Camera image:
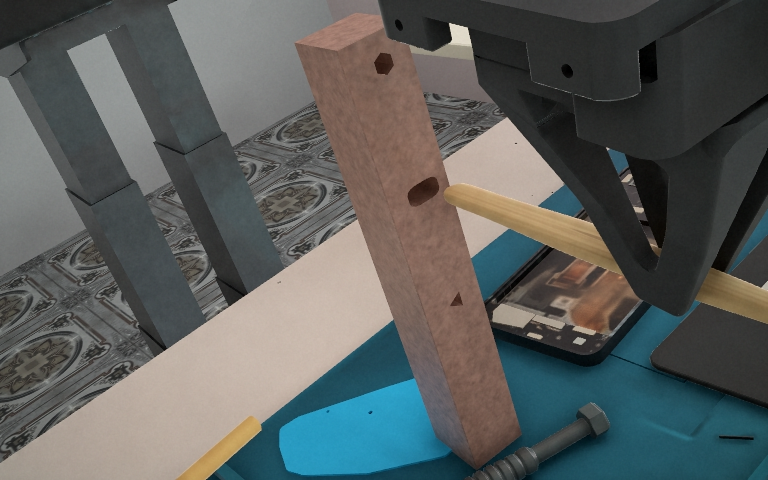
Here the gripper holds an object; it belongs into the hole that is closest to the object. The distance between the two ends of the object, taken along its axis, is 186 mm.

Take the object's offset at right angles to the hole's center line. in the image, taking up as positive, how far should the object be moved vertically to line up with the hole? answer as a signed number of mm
-4 mm
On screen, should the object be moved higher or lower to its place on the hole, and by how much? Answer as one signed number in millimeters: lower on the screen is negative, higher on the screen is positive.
-4 mm
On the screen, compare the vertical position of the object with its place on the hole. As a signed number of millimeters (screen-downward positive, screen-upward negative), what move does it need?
+4 mm
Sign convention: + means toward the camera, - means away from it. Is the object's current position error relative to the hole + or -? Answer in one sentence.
The error is -.
